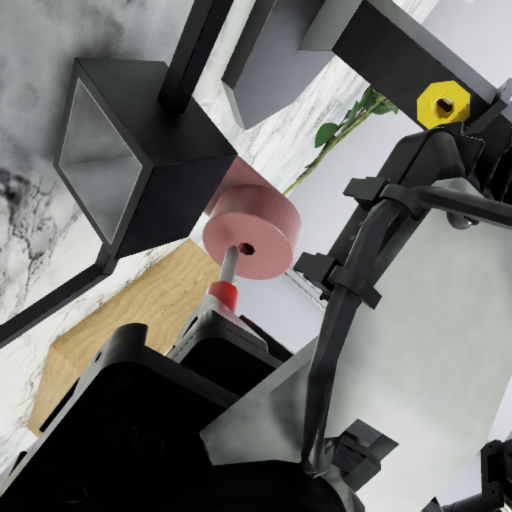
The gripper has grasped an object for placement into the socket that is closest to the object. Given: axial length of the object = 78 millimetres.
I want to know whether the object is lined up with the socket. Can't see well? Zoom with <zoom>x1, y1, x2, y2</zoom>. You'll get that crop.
<zoom>190, 200, 290, 300</zoom>
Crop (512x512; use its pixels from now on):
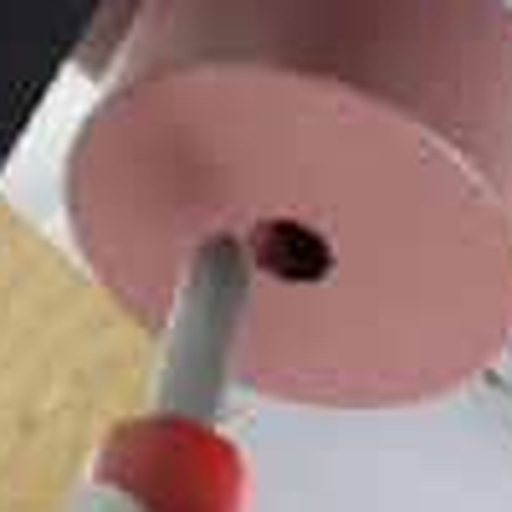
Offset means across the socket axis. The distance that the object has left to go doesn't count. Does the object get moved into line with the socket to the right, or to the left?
right
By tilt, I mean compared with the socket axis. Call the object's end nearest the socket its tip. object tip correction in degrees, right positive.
7
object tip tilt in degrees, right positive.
-7
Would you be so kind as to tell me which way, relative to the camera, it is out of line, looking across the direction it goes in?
Toward the camera
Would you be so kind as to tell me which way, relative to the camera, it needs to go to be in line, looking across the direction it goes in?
Away from the camera
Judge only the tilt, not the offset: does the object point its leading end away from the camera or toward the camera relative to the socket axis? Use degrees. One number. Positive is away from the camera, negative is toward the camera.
11
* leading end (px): x=225, y=242
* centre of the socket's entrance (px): x=288, y=251
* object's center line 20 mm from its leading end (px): x=196, y=362
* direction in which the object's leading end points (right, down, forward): [0.11, -0.63, 0.77]
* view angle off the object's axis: 39 deg
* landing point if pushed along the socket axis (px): x=238, y=213
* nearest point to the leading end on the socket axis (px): x=276, y=280
